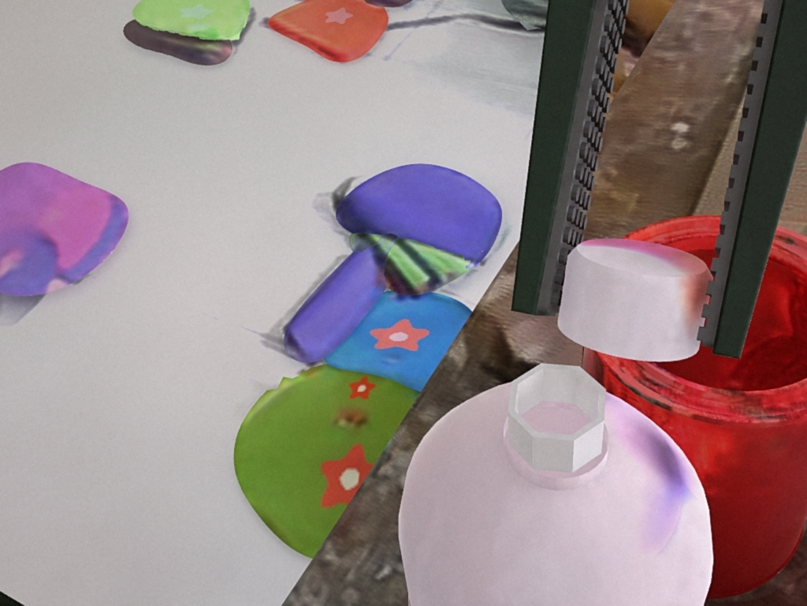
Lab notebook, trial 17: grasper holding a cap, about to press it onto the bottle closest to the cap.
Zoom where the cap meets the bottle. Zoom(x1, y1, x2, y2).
zoom(417, 150, 807, 540)
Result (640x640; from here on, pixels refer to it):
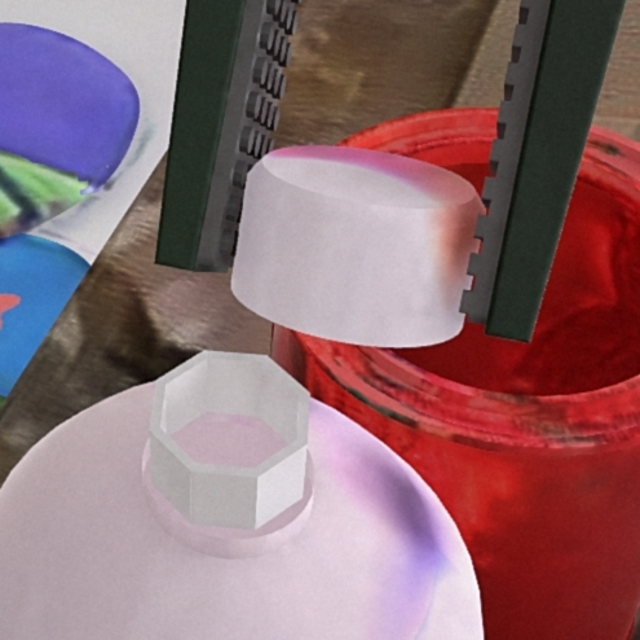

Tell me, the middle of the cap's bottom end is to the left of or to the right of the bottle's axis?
right

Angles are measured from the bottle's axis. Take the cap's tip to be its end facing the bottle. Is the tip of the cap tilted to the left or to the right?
The tip is tilted to the left.

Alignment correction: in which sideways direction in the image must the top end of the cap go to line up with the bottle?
Left

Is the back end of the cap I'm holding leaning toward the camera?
No.

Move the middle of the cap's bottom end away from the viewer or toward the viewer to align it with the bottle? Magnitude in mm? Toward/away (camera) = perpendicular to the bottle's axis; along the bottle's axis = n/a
away, 2.8 mm

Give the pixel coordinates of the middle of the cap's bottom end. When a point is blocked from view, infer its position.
[344, 301]

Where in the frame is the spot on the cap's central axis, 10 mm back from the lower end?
[358, 222]

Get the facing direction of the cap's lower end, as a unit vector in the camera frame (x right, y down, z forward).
[-0.07, 0.94, 0.34]

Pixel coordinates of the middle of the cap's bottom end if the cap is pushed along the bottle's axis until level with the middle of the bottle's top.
[329, 437]

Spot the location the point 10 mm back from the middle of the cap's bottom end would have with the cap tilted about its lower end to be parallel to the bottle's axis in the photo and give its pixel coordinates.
[351, 242]

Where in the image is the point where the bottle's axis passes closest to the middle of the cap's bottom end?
[233, 276]
